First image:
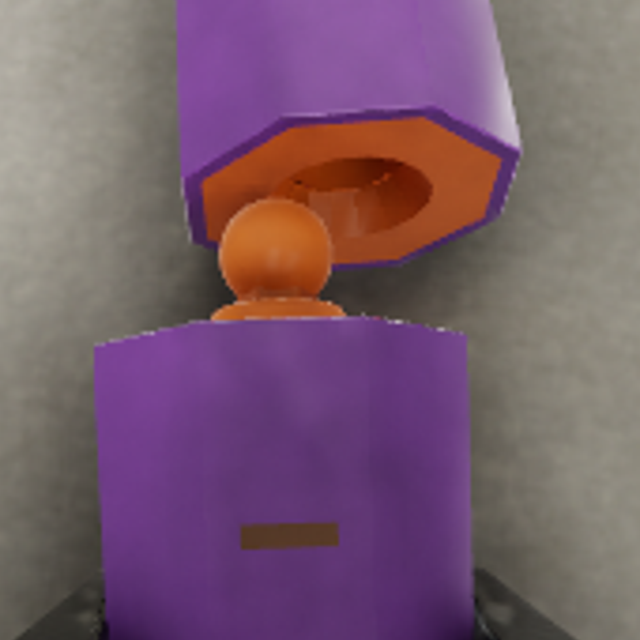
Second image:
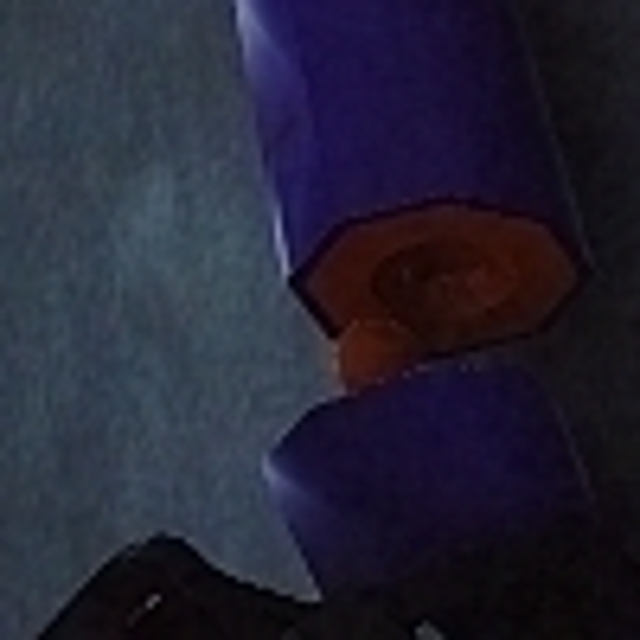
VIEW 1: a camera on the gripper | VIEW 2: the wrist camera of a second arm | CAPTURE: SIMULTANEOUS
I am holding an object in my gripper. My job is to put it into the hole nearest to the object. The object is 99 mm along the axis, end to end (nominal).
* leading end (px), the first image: [274, 200]
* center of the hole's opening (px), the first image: [349, 199]
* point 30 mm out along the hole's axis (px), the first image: [382, 477]
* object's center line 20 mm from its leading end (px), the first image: [281, 403]
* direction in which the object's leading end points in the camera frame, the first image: [-0.03, -0.99, 0.15]
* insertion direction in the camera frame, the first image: [-0.09, -0.93, 0.35]
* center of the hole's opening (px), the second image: [443, 279]
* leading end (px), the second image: [365, 325]
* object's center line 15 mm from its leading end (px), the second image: [410, 432]
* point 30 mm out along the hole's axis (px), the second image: [494, 482]
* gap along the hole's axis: 3.3 mm
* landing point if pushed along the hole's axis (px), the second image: [359, 303]
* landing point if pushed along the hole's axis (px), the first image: [271, 170]
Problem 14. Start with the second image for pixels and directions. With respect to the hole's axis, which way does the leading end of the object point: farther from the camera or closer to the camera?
closer
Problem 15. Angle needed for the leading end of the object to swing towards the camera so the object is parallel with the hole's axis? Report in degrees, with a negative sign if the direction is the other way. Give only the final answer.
-9
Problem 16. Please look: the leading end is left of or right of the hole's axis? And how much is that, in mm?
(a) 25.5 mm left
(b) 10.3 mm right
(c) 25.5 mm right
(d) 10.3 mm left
d
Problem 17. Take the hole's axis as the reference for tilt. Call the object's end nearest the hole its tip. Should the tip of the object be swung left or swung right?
It should be swung right.
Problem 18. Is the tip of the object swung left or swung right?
It's swung left.
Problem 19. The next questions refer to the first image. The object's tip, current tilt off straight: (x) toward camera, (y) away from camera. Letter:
x
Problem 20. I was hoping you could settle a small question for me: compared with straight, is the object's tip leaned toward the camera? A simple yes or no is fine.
Yes
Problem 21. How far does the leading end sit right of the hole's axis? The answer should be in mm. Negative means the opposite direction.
-7.5
